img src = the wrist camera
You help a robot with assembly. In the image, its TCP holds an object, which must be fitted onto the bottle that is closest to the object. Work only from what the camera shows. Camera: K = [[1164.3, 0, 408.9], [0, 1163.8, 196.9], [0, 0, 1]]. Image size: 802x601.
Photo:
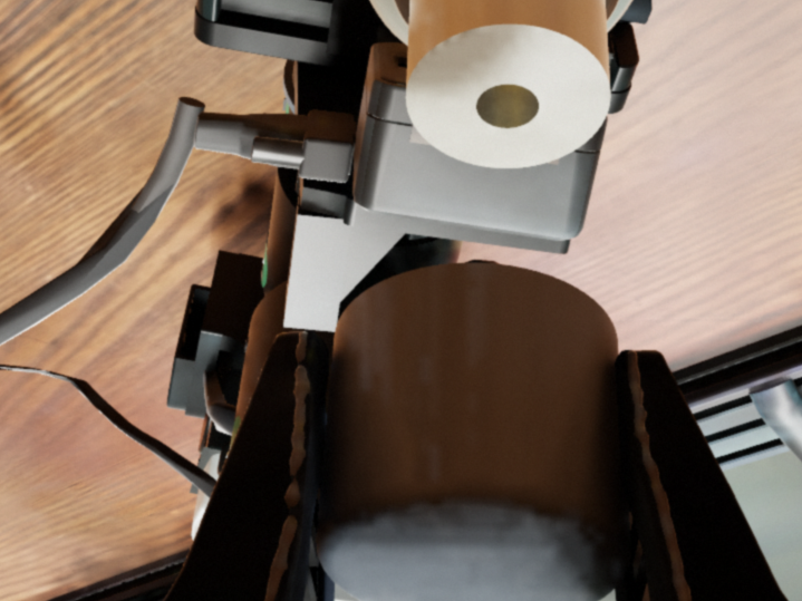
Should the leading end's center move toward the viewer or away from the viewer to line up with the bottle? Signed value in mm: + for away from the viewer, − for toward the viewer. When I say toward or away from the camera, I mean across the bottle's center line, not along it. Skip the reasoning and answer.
-5.9
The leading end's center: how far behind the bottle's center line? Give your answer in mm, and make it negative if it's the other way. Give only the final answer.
5.9
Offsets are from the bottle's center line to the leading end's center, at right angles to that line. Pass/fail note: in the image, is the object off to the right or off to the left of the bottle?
Off to the left
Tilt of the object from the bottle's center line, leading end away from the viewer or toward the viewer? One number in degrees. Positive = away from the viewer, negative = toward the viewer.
1
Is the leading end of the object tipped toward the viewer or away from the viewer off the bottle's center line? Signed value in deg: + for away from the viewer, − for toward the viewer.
1
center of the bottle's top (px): (507, 106)
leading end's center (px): (475, 349)
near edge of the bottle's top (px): (509, 28)
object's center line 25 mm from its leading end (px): (472, 559)
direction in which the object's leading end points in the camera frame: [0.05, -0.75, 0.66]
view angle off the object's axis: 56 degrees
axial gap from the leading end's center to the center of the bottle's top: 32.8 mm
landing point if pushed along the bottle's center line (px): (478, 137)
